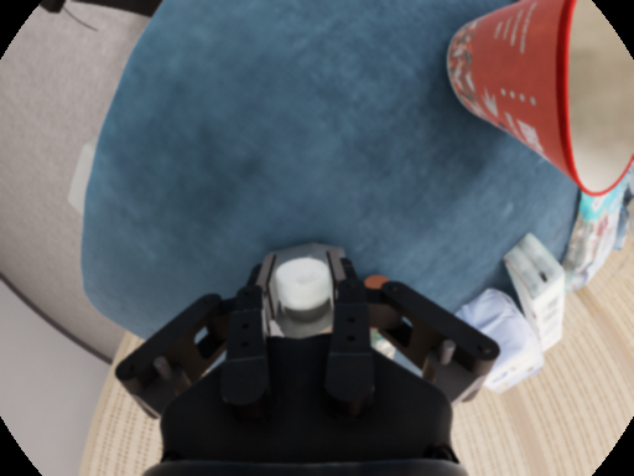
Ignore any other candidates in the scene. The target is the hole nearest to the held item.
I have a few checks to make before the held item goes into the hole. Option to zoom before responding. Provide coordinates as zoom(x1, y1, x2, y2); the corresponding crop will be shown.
zoom(250, 240, 380, 370)
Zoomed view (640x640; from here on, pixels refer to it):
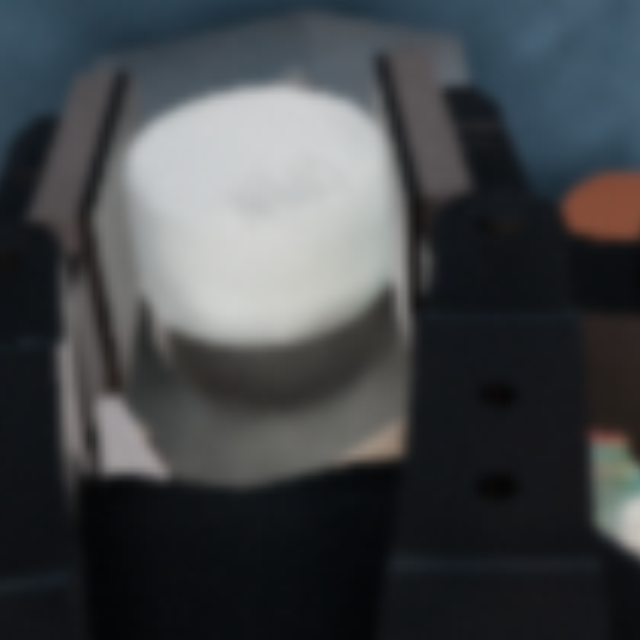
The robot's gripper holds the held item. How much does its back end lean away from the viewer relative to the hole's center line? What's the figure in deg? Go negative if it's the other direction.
23.1
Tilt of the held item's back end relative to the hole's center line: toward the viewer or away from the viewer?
Away
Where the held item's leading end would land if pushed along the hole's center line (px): (275, 293)
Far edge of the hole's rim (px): (244, 194)
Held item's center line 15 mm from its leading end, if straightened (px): (247, 198)
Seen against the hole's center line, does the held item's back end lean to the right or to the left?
Right
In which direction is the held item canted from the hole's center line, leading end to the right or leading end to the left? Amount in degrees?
Left, 7.8°
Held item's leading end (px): (266, 264)
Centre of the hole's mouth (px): (273, 295)
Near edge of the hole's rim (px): (307, 407)
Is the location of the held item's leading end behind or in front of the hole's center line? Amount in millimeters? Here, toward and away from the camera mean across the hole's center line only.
Behind, 0.2 mm
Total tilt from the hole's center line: 24.3°
